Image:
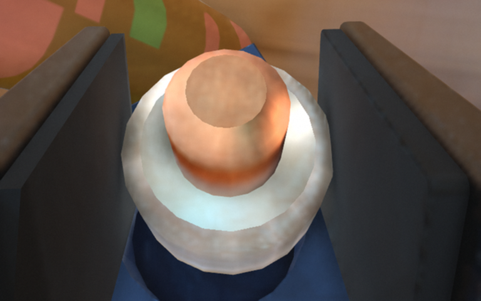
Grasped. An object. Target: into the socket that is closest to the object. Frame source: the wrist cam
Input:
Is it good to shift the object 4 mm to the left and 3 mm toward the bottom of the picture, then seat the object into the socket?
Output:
Yes. It's already straight, so go ahead.
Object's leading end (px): [229, 184]
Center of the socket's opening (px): [210, 213]
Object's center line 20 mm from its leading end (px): [227, 142]
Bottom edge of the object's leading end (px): [228, 274]
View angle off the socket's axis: 13°
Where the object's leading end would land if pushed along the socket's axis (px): [229, 198]
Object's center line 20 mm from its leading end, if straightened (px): [227, 144]
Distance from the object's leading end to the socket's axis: 5 mm
